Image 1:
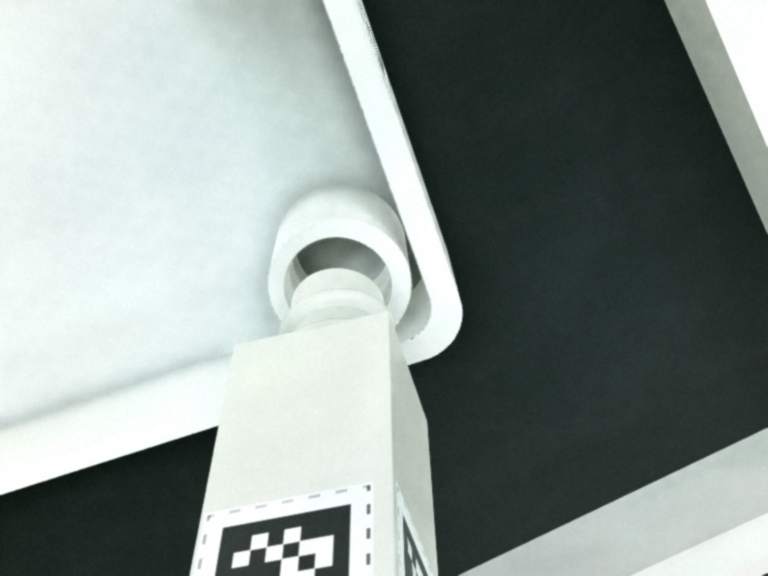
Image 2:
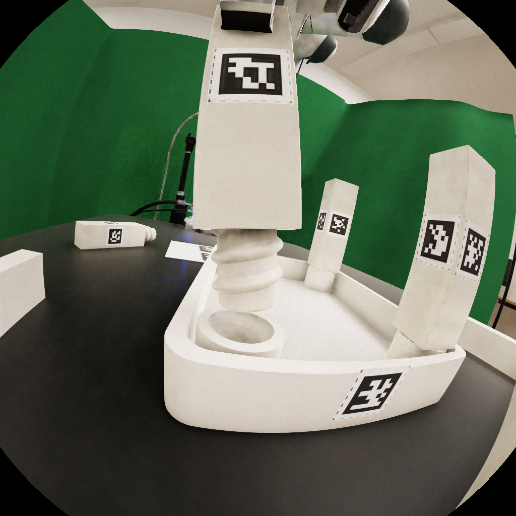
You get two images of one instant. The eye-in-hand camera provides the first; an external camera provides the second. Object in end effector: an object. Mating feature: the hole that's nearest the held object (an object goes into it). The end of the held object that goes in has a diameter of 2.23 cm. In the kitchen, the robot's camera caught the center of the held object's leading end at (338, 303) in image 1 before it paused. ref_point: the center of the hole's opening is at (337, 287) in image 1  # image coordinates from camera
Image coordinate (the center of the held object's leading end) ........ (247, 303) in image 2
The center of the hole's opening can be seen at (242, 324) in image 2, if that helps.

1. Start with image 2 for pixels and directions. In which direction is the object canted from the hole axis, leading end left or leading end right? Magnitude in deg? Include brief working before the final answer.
Leading end at (247, 303)
50 mm back along its center line: (247, 160)
If it were straight, that would be at (278, 160)
The difference has a component of 30.9 px left
At about 2.96 px/mm, that's 30.9 / 2.96 = 10.4 mm
Its rear end leans asin(10.4 / 50) = 12° that way, so its leading end points right
Final answer: 12° right
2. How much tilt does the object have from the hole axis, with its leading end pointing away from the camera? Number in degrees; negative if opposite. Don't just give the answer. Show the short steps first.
If it were straight, the object would be seen about 68° from end-on
It's seen about 72° from end-on
Its rear end leans 72 - 68 = 4° away from the camera, so its leading end points towards the camera
Final answer: -4
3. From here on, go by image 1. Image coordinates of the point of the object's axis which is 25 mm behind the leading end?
(334, 382)
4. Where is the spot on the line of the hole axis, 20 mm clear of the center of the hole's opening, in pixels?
(336, 326)
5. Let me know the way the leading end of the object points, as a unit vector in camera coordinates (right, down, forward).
[-0.01, -0.60, 0.80]
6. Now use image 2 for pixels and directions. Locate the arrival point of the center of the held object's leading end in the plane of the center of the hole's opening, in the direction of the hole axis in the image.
(242, 325)
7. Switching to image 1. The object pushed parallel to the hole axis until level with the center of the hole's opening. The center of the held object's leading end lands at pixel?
(339, 286)
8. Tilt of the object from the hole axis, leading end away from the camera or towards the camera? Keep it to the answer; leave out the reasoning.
towards
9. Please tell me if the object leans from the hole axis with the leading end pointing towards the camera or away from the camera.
towards
